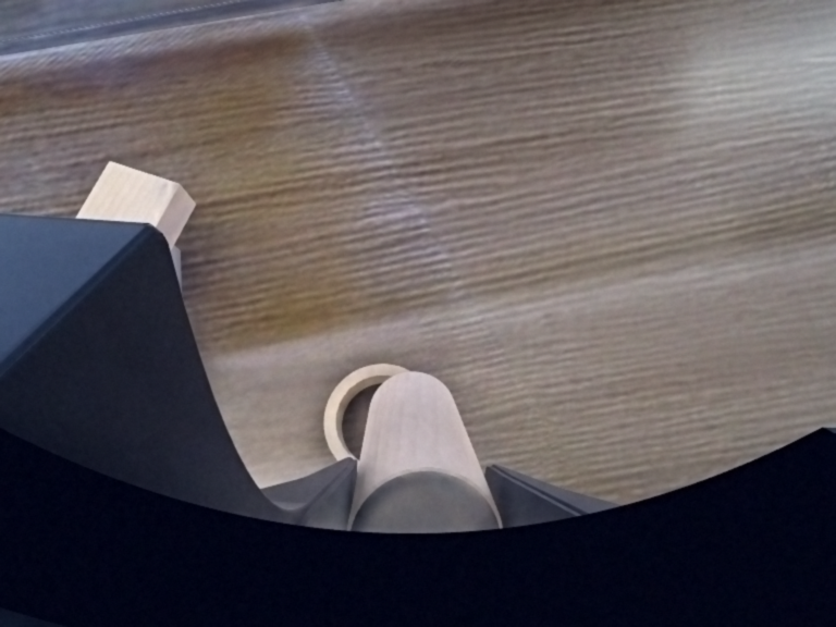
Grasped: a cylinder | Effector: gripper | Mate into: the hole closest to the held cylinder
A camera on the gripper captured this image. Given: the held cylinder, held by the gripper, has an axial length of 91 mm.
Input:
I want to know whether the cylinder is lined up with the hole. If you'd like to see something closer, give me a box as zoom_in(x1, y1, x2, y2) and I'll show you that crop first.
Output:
zoom_in(150, 100, 580, 530)
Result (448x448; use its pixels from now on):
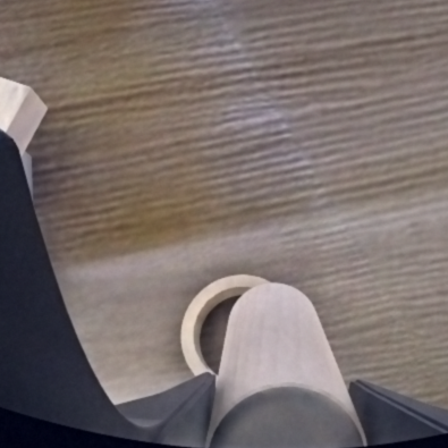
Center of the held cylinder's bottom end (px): (273, 327)
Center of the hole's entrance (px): (240, 332)
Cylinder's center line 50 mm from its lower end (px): (278, 381)
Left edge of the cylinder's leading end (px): (227, 328)
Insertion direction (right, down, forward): [0.02, 0.31, 0.95]
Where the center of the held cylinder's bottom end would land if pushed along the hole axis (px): (274, 331)
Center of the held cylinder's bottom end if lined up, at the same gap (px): (238, 329)
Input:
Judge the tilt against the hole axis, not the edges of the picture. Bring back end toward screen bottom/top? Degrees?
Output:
Toward screen top, 23°
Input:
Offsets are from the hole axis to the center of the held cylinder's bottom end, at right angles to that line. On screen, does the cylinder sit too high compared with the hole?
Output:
Yes
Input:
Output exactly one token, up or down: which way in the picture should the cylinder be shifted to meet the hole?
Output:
down
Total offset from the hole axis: 11.6 mm
